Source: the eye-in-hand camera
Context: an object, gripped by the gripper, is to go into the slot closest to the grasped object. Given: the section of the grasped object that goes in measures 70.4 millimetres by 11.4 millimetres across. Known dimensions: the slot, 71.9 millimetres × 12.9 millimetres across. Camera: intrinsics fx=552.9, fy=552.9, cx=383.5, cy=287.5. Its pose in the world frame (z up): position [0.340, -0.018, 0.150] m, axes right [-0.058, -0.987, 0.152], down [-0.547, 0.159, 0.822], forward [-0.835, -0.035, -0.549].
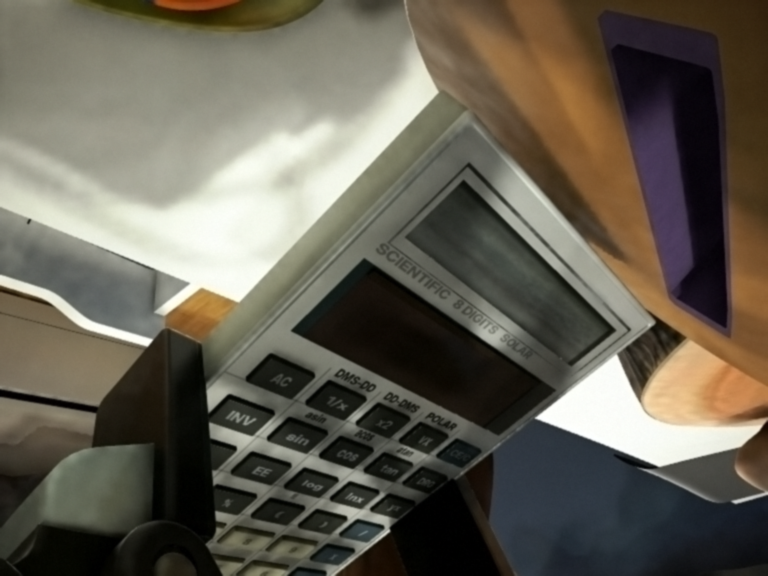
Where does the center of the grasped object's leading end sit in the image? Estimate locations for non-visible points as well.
[569, 224]
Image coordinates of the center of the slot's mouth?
[685, 224]
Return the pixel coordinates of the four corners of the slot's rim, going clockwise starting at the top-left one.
[608, 39], [715, 70], [728, 330], [670, 295]
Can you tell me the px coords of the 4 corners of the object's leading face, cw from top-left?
[441, 82], [473, 110], [658, 322], [625, 290]
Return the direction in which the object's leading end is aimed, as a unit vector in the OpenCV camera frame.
[0.70, -0.67, -0.27]
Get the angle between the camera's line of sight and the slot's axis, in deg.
68.5
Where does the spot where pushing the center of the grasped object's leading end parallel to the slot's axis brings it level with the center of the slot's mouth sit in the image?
[603, 187]
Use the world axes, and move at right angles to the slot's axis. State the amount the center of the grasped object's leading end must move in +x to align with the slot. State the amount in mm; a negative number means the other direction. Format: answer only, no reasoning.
5
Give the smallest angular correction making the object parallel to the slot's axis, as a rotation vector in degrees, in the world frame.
[9, 9, -7]
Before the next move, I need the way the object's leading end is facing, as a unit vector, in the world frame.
[0.55, -0.78, -0.30]
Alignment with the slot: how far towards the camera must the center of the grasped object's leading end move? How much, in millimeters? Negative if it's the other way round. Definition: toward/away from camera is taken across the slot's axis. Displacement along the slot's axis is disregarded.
8
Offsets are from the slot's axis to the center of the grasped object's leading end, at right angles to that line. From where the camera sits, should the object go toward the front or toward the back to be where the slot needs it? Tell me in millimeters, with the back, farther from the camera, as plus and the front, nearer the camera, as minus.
-8 mm
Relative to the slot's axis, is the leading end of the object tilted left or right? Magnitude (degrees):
7.3° right
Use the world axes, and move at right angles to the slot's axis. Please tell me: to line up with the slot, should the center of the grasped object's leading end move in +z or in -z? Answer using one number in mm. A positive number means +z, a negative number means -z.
14
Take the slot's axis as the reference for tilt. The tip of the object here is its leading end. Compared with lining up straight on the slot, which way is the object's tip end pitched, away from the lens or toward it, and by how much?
Toward the lens, 12.5°
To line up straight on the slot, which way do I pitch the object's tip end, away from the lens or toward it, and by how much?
Away from the lens, 12.5°
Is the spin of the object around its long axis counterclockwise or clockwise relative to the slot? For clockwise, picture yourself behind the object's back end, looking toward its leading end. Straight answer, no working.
counterclockwise
